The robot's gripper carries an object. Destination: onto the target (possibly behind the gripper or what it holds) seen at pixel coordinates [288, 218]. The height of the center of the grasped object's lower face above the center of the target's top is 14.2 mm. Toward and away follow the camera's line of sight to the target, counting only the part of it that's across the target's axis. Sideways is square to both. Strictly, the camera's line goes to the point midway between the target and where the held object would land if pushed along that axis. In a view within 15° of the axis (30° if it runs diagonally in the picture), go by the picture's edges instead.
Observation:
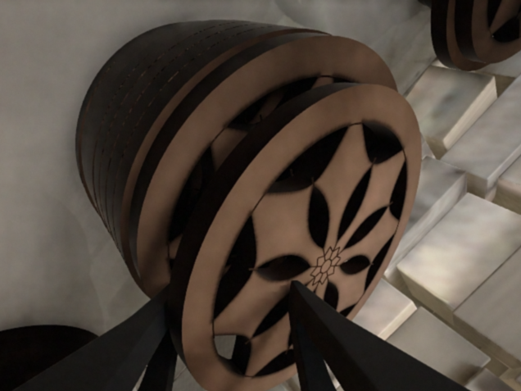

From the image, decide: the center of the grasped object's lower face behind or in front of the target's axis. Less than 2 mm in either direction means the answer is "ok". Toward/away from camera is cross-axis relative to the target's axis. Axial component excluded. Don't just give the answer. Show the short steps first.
Leading end at [308, 255], target at [288, 218]
Gap along the axis ≈ 14.2 mm
Pushed straight on, it lands at [287, 237]
Its miss has a component of 11.6 px away from the viewer
Scale that way ≈ 1.23 px/mm
Offset = 11.6 / 1.23 = 9.4 mm
=> behind
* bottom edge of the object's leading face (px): [223, 380]
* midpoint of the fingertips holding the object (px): [234, 293]
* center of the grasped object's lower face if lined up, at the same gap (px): [310, 236]
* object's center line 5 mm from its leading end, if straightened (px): [316, 262]
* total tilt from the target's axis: 9°
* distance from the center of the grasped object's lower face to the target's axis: 11.8 mm
